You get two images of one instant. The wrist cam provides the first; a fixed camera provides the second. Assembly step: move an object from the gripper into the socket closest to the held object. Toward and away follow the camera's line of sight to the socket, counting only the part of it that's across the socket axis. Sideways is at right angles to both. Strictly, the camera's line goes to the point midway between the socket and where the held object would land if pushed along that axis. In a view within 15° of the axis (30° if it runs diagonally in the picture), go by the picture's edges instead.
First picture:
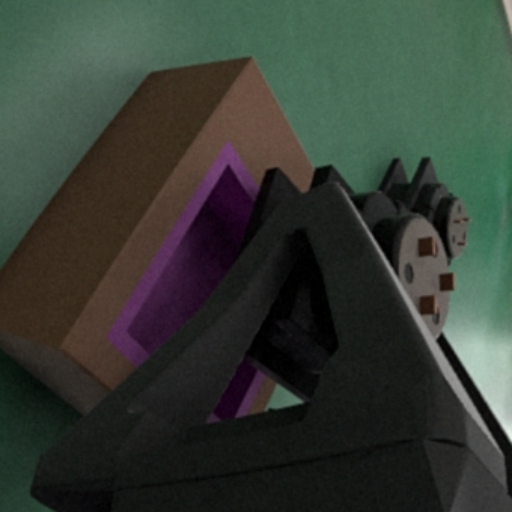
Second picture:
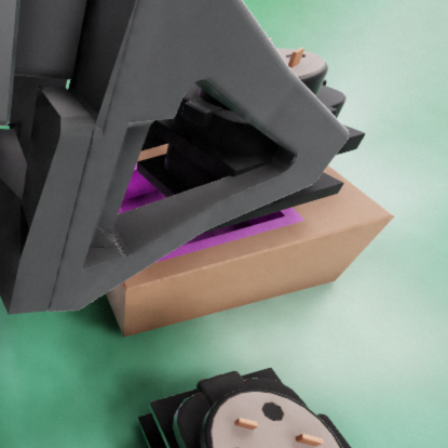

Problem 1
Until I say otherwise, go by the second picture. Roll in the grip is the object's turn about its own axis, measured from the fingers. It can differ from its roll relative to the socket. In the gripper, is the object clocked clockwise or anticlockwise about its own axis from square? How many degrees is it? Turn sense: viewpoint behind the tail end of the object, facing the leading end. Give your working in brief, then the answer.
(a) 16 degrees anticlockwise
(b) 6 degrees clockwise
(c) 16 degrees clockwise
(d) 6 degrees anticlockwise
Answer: Across its leading end, its midline runs from (189, 155) to (273, 213)
Square in the fingers, that would run from (194, 154) to (266, 215)
So it's rolled about 6° anticlockwise
=> d
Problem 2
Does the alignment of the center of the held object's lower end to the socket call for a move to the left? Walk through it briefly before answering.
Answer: Leading end at (225, 180), socket at (184, 195)
Gap along the axis ≈ 9.4 mm
Pushed straight in, it lands at (219, 201)
Its miss has a component of 35.3 px to the right
Scale that way ≈ 3.01 px/mm
Offset = 35.3 / 3.01 = 11.7 mm
=> yes
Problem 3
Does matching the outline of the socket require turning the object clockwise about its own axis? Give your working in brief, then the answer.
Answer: Across its leading end, its midline runs from (189, 155) to (273, 213)
Matched to the socket, that would run from (194, 154) to (266, 215)
So it's rolled about 6° anticlockwise
=> yes
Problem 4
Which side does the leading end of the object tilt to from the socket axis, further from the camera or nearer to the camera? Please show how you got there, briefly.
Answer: If it were straight, the object would be seen about 50° from end-on
It's seen about 60° from end-on
Its tail end leans 60 - 50 = 10° further from the camera, so its leading end points nearer to the camera
=> nearer
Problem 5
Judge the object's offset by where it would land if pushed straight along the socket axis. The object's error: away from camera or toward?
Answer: Toward the camera.
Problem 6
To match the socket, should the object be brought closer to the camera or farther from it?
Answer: Farther
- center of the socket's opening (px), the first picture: (228, 300)
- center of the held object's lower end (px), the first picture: (289, 292)
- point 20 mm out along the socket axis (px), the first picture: (300, 310)
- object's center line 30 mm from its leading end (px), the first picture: (402, 281)
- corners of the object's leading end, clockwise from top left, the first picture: (265, 168), (349, 259), (312, 409), (208, 335)
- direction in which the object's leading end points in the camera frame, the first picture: [-0.80, 0.16, 0.57]
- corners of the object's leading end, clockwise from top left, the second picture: (135, 170), (240, 141), (338, 193), (205, 233)
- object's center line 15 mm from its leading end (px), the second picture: (239, 138)
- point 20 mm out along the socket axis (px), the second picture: (194, 150)
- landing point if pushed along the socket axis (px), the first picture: (258, 288)
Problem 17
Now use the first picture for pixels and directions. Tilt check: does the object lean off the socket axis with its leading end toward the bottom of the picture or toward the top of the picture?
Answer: down
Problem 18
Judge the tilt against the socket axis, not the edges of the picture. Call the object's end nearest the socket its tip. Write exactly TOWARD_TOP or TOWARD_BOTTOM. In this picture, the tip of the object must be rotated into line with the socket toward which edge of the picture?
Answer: TOWARD_TOP
